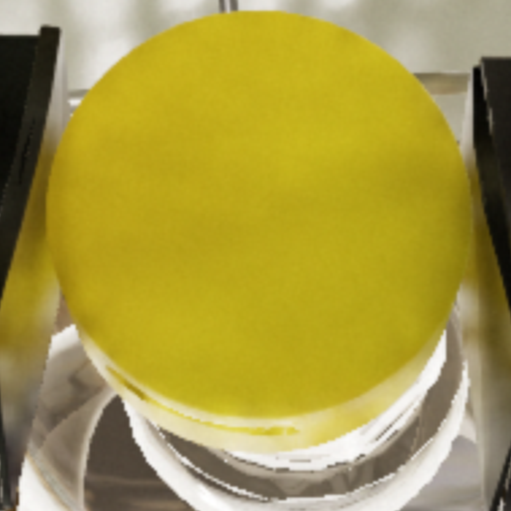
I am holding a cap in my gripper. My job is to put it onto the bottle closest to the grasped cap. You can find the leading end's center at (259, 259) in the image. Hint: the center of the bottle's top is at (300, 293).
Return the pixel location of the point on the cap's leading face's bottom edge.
(260, 455)

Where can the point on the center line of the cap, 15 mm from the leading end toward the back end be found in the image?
(259, 209)

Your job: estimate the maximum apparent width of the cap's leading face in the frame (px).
393 px

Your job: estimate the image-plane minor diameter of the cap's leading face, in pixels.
377 px

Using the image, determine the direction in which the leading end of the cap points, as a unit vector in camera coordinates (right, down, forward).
[0.02, 0.28, 0.96]

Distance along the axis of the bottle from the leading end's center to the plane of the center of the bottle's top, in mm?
Hard to tell from nearly end-on: about 0 to 17 mm. A side view would help.

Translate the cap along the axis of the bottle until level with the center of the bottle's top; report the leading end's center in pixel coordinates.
(258, 291)

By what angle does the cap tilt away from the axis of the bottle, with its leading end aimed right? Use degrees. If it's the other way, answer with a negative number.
1

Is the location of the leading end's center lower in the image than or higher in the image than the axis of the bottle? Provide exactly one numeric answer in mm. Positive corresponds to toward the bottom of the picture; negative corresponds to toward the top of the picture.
-0.2

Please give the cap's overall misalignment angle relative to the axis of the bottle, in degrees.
1 degree
